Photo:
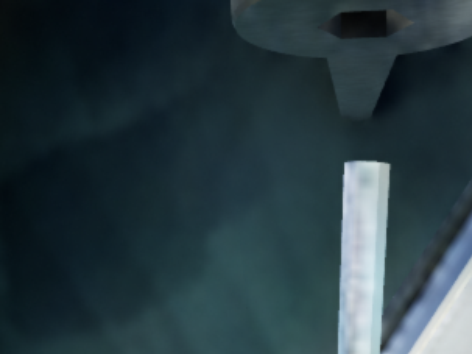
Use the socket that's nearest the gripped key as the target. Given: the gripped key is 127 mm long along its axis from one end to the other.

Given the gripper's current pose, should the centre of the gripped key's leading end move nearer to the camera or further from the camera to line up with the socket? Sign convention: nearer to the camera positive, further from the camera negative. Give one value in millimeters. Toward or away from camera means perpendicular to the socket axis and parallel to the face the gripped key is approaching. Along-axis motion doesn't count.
0
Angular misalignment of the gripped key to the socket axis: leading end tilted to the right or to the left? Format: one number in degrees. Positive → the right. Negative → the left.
4
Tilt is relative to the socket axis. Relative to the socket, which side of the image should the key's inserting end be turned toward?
Left
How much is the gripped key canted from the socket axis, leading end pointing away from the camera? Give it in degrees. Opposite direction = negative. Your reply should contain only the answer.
-2
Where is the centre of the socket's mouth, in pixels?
[365, 25]
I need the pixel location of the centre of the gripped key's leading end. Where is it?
[367, 163]
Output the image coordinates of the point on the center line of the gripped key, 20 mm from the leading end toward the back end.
[359, 326]
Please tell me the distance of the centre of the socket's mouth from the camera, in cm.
9.6 cm
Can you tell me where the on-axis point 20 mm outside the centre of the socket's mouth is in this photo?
[370, 206]
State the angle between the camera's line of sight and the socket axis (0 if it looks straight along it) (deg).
75°
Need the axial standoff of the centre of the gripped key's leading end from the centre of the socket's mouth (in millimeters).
15 mm
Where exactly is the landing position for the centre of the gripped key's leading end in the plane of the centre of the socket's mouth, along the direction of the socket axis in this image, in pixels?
[363, 26]
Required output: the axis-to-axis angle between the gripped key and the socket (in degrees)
5°
